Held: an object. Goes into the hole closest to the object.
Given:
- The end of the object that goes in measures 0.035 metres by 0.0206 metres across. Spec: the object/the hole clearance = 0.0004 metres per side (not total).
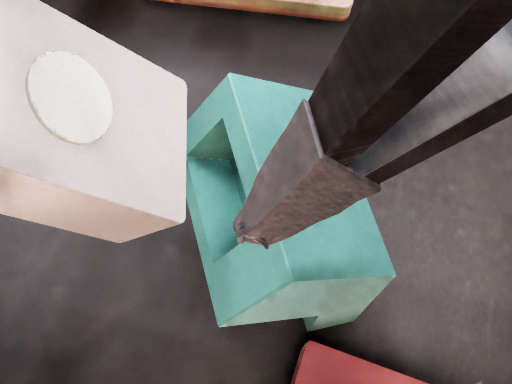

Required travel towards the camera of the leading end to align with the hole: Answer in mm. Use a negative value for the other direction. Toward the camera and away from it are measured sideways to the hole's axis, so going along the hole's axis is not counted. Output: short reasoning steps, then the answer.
Leading end at [155, 163], hole at [217, 190]
Gap along the axis ≈ 29.1 mm
Pushed straight in, it lands at [253, 171]
Its miss has a component of 34.2 px nearer to the camera
Scale that way ≈ 2.18 px/mm
Offset = 34.2 / 2.18 = 15.7 mm
Final answer: -15.7

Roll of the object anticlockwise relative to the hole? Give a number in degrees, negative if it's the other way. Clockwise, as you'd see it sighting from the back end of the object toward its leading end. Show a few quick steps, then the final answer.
Across its leading end, its midline runs from [153, 235] to [157, 97]
Matched to the hole, that would run from [164, 230] to [148, 103]
So it's rolled about 11° clockwise
Final answer: -11

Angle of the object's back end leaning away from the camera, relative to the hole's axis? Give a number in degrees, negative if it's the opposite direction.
-9
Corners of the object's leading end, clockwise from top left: [130, 111], [187, 82], [186, 224], [123, 244]
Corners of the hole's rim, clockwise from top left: [222, 117], [255, 231], [213, 263], [185, 156]
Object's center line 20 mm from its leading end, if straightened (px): [71, 155]
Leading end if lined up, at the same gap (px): [123, 184]
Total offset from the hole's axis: 16.7 mm
